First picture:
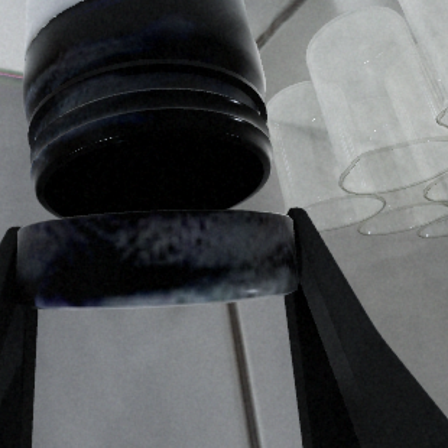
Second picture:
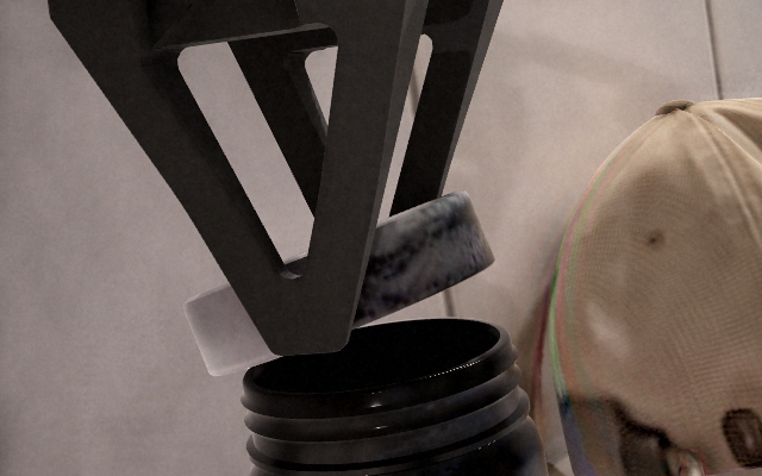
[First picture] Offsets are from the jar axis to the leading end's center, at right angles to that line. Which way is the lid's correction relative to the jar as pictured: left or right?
Right
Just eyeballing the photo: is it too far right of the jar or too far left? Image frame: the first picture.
It's too far left.
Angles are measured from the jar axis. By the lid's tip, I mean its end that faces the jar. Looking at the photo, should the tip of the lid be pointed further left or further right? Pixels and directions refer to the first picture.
It should be pointed further left.
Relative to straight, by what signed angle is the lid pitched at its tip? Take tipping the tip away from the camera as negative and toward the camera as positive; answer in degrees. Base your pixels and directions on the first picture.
+14°
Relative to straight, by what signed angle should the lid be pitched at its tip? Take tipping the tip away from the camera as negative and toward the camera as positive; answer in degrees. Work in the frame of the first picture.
-14°
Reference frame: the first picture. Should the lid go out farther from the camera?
No
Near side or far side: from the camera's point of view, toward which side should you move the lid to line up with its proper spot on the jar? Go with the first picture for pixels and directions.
Near side
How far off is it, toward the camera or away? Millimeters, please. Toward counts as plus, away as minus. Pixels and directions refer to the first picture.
-3.7 mm
